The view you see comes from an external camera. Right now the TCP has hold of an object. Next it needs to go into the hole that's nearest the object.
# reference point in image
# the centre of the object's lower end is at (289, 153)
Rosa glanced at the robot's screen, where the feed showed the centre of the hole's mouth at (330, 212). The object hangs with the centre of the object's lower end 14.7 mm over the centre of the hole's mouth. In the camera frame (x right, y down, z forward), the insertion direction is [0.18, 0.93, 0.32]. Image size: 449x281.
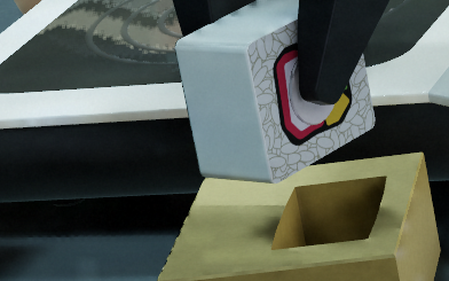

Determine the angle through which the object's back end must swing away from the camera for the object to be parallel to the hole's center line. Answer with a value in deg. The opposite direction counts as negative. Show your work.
Lower end at (289, 153)
30 mm back along its center line: (264, 19)
If it were straight, that would be at (264, 20)
The difference has a component of 0.7 px farther from the camera
At about 1.33 px/mm, that's 0.7 / 1.33 = 0.5 mm
Its back end leans asin(0.5 / 30) = 1° that way, so its lower end points closer to the camera
Answer: -1

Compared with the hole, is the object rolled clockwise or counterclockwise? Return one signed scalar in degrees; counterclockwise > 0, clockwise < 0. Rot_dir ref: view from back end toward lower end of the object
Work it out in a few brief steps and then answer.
Across its lower end, its midline runs from (254, 150) to (326, 156)
Matched to the hole, that would run from (244, 159) to (335, 147)
So it's rolled about 30° clockwise
Answer: -30

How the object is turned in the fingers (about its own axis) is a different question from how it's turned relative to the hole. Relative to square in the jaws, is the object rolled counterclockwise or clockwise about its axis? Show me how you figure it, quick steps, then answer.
Across its lower end, its midline runs from (254, 150) to (326, 156)
Square in the fingers, that would run from (248, 153) to (331, 152)
So it's rolled about 12° clockwise
Answer: Clockwise
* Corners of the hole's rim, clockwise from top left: (292, 186), (389, 175), (370, 238), (268, 250)
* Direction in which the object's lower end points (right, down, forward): [0.18, 0.94, 0.30]
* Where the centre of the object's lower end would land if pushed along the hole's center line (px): (302, 216)
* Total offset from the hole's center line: 6.2 mm
